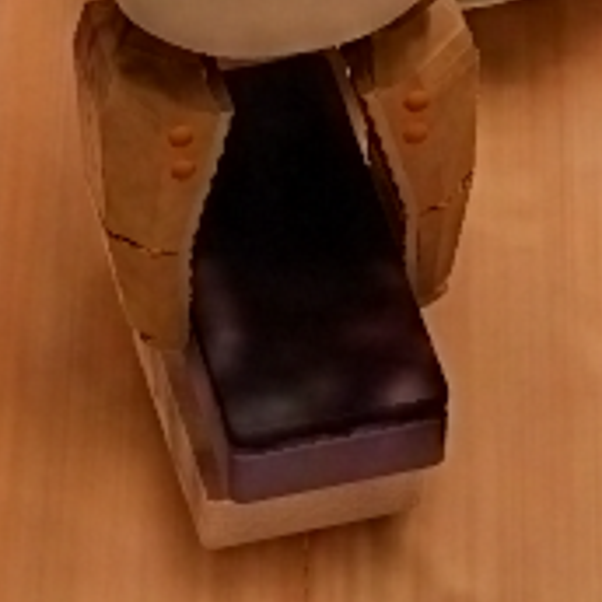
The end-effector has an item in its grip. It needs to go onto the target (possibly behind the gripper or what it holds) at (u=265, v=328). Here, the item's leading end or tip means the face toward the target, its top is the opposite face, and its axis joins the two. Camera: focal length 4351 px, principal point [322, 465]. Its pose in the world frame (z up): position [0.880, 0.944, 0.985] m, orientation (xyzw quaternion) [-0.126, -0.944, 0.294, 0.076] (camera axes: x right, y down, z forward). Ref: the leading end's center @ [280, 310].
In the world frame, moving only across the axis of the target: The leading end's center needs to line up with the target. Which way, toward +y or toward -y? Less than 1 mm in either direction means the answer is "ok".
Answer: -y
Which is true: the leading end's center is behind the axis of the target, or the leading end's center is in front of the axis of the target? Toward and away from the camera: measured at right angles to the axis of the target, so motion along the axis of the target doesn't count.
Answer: In front
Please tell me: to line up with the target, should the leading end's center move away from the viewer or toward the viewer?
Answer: Away
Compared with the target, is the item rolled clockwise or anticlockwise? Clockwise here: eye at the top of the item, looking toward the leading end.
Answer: Clockwise
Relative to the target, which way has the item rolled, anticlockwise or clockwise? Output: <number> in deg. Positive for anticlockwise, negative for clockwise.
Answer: -2
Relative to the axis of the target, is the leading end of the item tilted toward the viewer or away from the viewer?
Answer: Toward
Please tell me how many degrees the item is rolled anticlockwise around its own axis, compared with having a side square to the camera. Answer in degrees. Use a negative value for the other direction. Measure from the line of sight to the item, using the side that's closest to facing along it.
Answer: 15
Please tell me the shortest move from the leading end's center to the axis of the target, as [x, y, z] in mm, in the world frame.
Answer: [2.3, -4.2, 0.0]
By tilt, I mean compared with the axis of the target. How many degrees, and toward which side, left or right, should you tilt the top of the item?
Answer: 3 degrees, right
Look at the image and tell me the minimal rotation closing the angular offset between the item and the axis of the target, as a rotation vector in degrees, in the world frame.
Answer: [-4, -2, 0]
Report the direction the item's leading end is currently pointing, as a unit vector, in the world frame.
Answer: [-0.04, 0.07, -1.00]
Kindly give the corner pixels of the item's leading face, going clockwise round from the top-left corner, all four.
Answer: [122, 163], [324, 125], [447, 467], [232, 509]
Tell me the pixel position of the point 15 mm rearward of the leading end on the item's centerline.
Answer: [280, 275]
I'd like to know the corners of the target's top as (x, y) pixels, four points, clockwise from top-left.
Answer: [105, 200], [319, 160], [430, 460], [207, 505]
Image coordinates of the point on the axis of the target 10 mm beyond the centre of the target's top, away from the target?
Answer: [267, 306]
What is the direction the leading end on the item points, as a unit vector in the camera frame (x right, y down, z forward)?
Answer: [-0.02, 0.62, 0.78]
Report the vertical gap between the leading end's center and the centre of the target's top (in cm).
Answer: 1.3 cm
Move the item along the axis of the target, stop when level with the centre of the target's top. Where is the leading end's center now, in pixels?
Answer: [277, 338]
